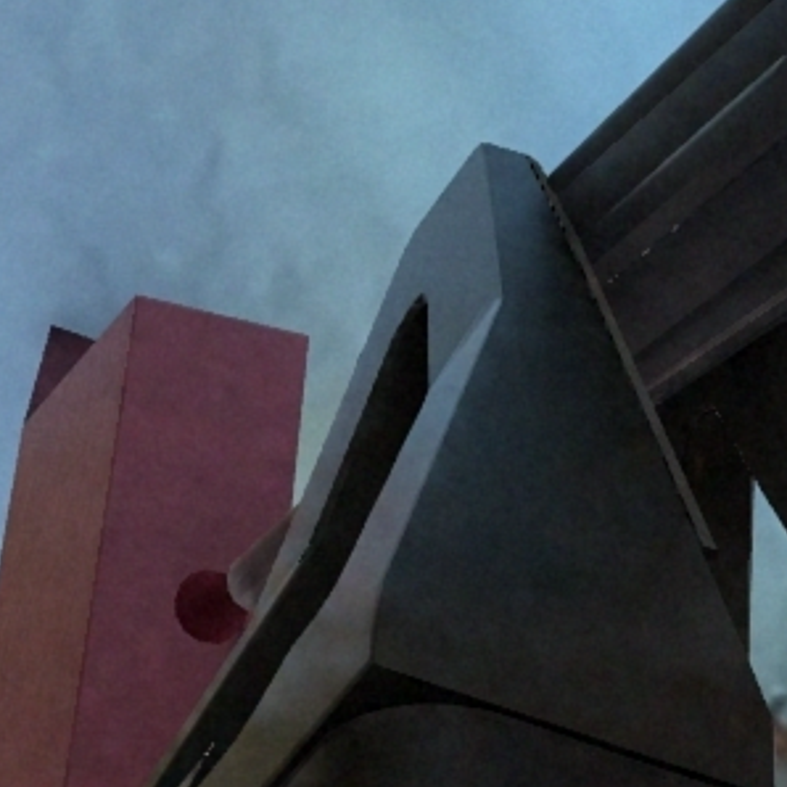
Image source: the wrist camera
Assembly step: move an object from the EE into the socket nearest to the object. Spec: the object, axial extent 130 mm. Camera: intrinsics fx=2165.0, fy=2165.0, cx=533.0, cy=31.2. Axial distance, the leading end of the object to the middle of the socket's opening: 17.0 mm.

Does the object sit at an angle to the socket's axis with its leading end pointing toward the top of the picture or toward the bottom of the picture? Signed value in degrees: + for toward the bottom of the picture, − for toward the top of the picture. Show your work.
Leading end at [250, 586]
50 mm back along its center line: [445, 427]
If it were straight, that would be at [450, 437]
The difference has a component of 8.7 px toward the top of the picture
At about 10.6 px/mm, that's 8.7 / 10.6 = 0.8 mm
Its tail end leans asin(0.8 / 50) = 1° that way, so its leading end points toward the bottom of the picture
Final answer: 1
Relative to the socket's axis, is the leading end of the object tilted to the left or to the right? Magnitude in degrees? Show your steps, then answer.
Leading end at [250, 586]
50 mm back along its center line: [445, 427]
If it were straight, that would be at [450, 437]
The difference has a component of 5.6 px to the left
At about 10.24 px/mm, that's 5.6 / 10.24 = 0.5 mm
Its tail end leans asin(0.5 / 50) = 1° that way, so its leading end points to the right
Final answer: 1 degree right
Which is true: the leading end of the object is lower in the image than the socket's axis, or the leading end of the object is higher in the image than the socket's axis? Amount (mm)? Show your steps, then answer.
Leading end at [250, 586], socket at [211, 606]
Gap along the axis ≈ 17.0 mm
Pushed straight in, it lands at [196, 626]
Its miss has a component of 21.5 px toward the bottom of the picture
Scale that way ≈ 8.78 px/mm
Offset = 21.5 / 8.78 = 2.4 mm
Final answer: 2.4 mm lower
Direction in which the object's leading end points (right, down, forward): [-0.45, 0.48, 0.75]
